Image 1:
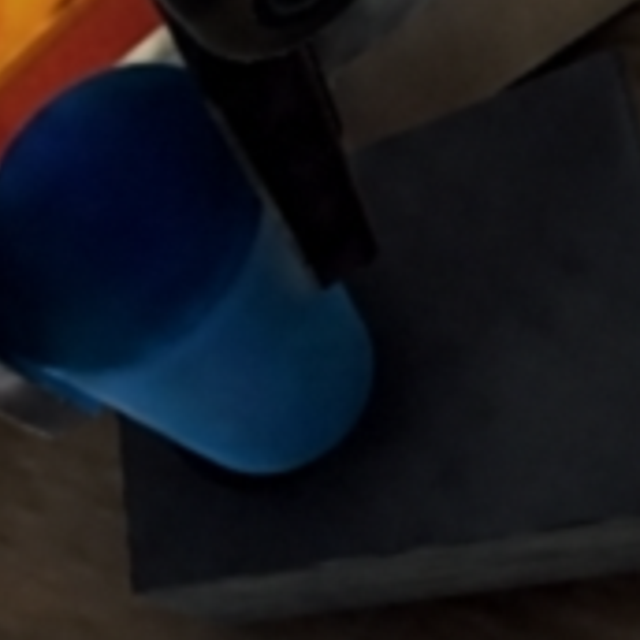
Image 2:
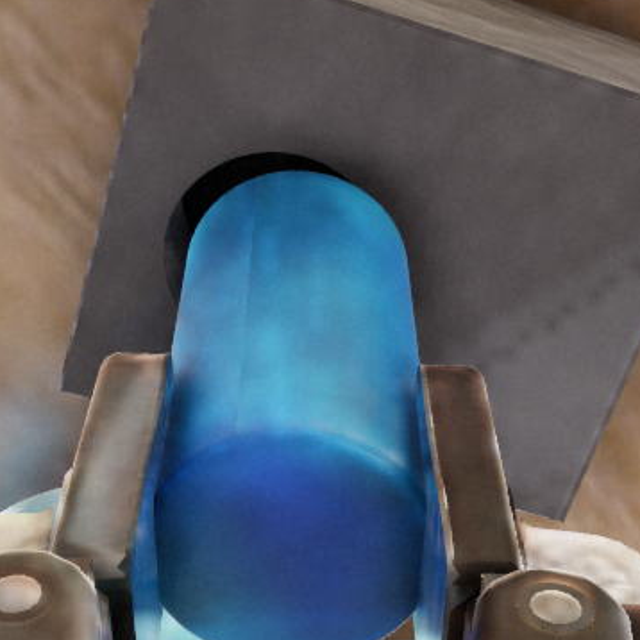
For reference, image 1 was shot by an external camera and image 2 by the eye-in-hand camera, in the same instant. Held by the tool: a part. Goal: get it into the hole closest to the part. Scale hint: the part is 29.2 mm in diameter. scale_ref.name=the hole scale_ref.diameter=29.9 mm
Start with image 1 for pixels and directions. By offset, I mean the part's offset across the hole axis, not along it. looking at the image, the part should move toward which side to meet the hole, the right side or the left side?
the left side
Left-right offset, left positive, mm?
-3.0 mm
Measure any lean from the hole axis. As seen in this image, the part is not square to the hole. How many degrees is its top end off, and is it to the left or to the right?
2 degrees, to the right
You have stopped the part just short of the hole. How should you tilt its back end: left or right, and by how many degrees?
Left, 2°
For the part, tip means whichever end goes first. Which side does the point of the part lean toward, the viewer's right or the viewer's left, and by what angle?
The viewer's left, 2°
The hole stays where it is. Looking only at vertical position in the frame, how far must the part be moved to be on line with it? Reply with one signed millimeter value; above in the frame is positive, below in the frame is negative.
-0.9 mm
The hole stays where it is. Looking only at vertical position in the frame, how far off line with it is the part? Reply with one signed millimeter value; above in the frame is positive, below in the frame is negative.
+0.9 mm
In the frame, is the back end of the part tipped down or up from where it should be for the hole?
down
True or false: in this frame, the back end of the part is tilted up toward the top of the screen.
False
